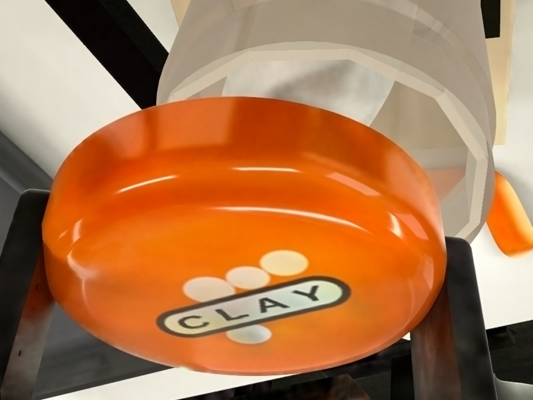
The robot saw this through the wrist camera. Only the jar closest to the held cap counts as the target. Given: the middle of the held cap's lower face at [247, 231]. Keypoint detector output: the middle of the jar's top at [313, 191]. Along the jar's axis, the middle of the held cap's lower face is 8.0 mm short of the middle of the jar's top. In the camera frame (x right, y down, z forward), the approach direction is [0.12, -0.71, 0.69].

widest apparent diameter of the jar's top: 338 px
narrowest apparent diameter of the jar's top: 241 px
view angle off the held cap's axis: 55°
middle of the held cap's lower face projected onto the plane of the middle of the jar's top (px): [253, 201]
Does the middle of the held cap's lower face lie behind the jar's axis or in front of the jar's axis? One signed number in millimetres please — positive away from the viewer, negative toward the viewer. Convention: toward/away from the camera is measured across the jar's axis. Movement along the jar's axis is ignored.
5.6
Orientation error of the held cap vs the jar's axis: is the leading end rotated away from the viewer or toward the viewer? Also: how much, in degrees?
6° toward
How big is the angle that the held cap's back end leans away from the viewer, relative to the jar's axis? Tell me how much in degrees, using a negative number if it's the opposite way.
6
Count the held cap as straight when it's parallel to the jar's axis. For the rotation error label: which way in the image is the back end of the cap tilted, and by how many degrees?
Right, 7°
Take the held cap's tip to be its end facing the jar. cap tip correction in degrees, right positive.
7
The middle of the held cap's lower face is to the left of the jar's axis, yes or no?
yes
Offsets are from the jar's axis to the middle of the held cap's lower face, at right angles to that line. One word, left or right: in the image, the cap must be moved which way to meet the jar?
right
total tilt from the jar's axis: 9°
